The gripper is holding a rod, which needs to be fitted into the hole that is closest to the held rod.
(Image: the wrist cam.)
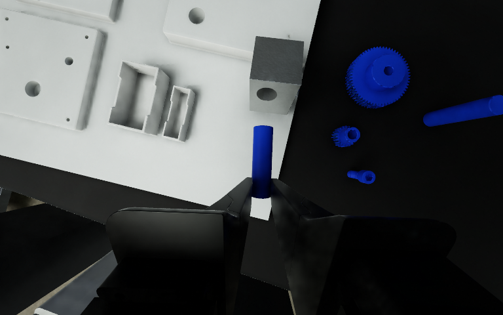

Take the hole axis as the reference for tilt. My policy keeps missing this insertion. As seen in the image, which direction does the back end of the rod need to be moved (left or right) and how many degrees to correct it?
Left, 4 degrees

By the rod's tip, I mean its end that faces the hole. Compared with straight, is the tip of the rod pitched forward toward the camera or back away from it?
The tip is pitched forward toward the camera.

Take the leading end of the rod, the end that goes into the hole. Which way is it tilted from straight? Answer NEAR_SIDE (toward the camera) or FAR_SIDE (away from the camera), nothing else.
NEAR_SIDE

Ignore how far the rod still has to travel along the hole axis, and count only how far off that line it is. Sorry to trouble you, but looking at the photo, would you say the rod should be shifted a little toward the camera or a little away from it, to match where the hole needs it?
away

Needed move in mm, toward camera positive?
-10 mm

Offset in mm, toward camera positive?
10 mm
